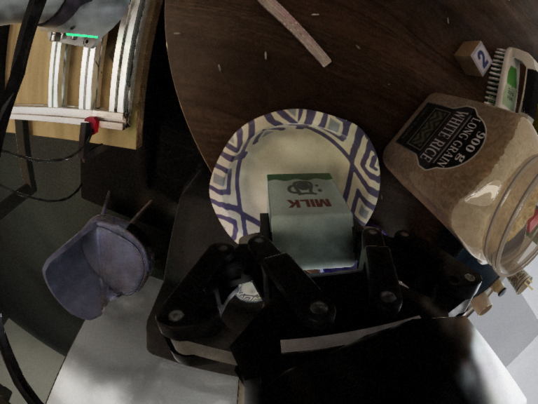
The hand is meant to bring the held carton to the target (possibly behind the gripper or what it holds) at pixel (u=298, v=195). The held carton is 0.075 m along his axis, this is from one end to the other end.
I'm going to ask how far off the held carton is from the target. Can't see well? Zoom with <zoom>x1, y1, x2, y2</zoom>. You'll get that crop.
<zoom>160, 120, 400, 360</zoom>
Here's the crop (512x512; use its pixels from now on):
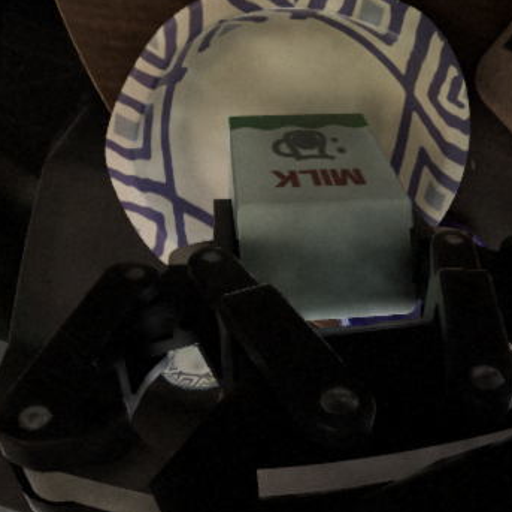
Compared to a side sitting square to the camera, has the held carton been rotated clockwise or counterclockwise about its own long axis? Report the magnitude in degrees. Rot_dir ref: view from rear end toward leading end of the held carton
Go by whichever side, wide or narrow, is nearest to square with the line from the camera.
clockwise, 15°
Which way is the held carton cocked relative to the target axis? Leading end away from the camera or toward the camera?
toward
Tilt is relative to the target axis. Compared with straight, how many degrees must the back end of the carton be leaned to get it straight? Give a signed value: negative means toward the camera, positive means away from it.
-6°
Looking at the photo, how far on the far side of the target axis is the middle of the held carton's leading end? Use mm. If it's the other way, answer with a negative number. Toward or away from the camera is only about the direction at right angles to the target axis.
0.7
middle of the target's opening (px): (296, 160)
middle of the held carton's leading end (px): (292, 169)
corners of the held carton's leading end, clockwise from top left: (227, 114), (361, 111), (346, 216), (228, 221)
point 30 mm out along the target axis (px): (306, 199)
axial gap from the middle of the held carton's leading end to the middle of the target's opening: 4.6 mm
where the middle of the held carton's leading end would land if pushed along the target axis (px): (290, 163)
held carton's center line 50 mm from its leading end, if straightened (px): (309, 244)
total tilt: 6°
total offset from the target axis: 2.5 mm
